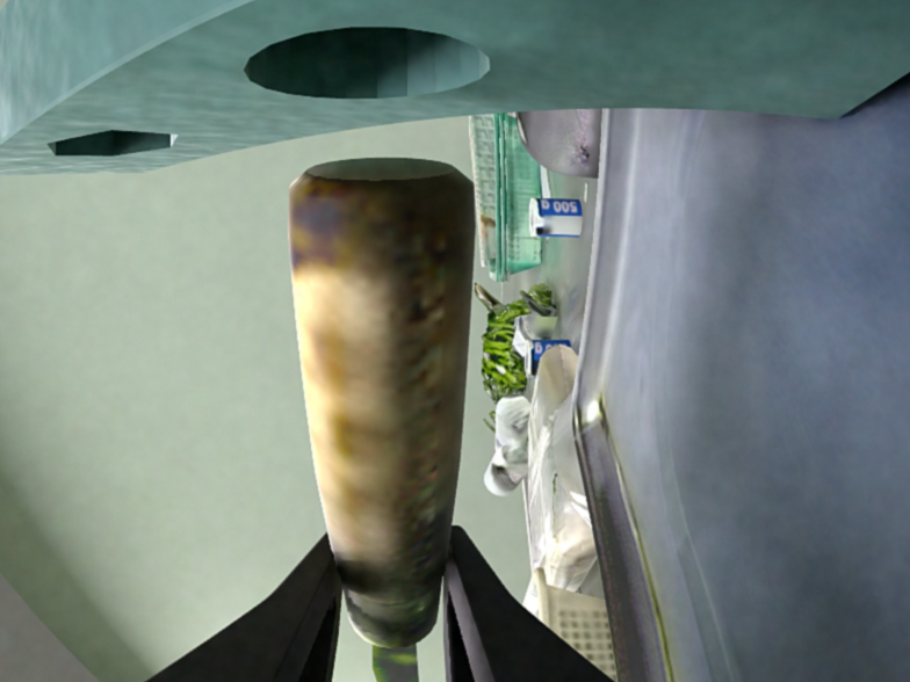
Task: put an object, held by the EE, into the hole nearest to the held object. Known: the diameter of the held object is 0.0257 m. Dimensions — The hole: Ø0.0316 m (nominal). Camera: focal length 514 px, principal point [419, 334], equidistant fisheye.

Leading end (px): [381, 167]
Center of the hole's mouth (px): [367, 70]
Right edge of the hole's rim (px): [488, 72]
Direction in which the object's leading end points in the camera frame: [0.01, -0.89, -0.46]
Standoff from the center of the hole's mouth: 13 mm
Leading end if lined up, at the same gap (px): [368, 165]
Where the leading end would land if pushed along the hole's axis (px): [380, 75]
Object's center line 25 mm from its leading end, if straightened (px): [386, 349]
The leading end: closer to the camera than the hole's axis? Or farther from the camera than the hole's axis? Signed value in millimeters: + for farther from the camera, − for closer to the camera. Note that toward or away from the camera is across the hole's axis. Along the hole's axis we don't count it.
3
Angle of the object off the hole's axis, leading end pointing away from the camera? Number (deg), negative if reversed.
-15
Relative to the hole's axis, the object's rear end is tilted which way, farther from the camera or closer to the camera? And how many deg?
15 degrees farther
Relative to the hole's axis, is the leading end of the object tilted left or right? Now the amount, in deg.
0 degrees
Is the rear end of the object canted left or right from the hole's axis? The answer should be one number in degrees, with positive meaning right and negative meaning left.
0
